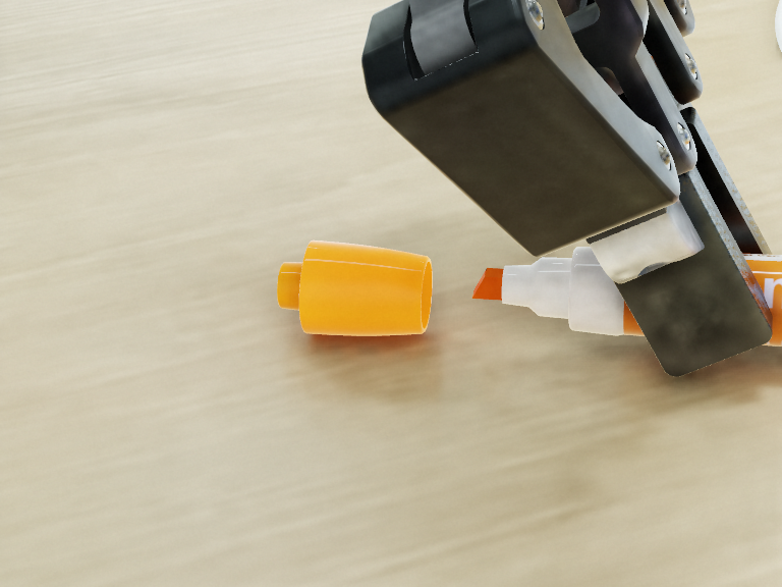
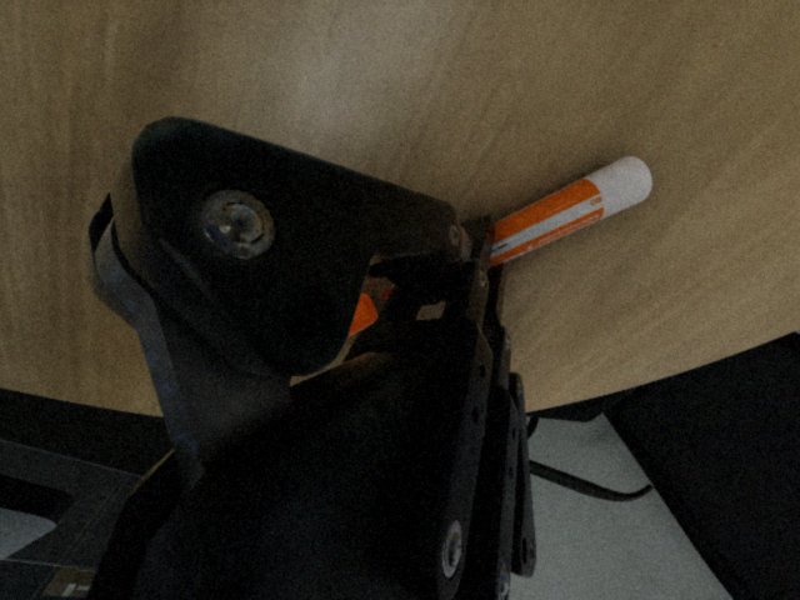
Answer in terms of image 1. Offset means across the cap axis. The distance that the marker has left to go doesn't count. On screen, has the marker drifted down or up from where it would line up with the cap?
Up
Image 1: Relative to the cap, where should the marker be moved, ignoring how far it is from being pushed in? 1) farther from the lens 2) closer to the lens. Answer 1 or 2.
2
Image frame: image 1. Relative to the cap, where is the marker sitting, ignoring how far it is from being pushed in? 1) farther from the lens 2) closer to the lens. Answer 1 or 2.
1
